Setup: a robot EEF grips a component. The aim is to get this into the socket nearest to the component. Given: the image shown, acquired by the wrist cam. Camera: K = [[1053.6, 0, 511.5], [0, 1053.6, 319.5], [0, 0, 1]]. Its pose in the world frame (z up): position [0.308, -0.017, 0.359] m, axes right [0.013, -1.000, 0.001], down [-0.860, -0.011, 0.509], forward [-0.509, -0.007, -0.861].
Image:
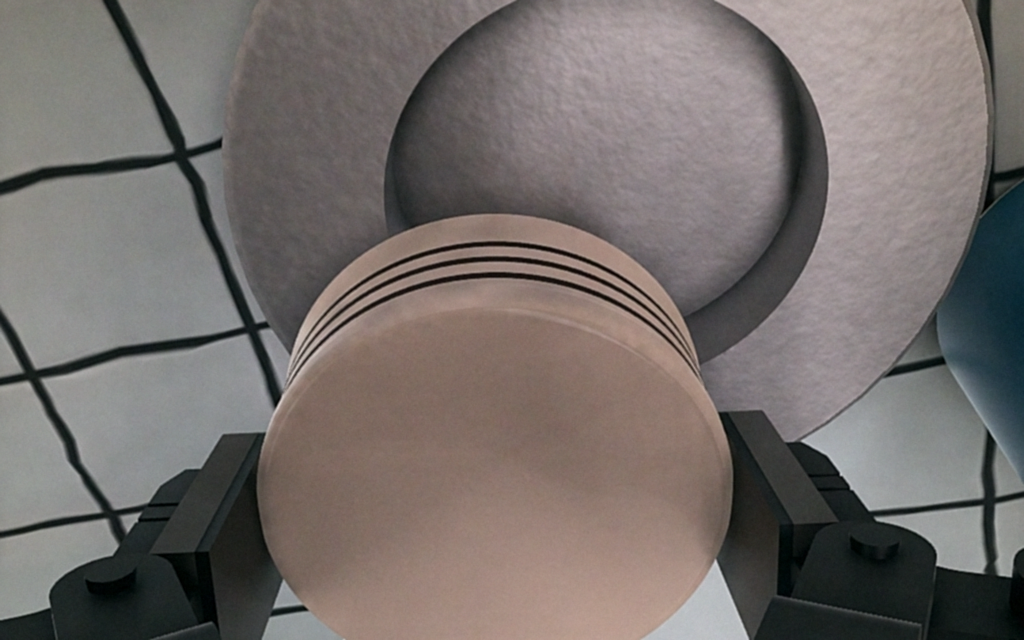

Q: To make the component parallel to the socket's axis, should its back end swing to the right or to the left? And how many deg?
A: Left, 2°
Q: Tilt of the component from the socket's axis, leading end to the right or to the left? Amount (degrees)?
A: Left, 2°
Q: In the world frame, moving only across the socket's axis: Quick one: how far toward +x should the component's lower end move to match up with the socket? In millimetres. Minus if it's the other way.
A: 27.3
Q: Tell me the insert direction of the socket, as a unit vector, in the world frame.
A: [0.00, 0.00, -1.00]
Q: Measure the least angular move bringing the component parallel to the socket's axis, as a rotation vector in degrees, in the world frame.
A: [-1, -2, 0]
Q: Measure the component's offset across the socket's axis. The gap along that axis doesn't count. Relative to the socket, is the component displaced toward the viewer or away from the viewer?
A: Away from the viewer
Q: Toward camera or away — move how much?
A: 25.8 mm toward the camera.
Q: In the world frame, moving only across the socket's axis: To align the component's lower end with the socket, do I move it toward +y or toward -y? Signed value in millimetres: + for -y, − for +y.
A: 16.5
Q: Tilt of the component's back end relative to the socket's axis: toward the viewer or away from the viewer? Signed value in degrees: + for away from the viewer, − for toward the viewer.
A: -2
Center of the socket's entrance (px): (605, 205)
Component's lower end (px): (494, 403)
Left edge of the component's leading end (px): (290, 419)
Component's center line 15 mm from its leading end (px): (495, 461)
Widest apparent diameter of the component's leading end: 411 px
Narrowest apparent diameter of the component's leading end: 346 px
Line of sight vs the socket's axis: 25°
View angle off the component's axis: 33°
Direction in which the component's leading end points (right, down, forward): [-0.02, -0.47, 0.88]
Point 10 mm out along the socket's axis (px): (610, 234)
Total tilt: 3°
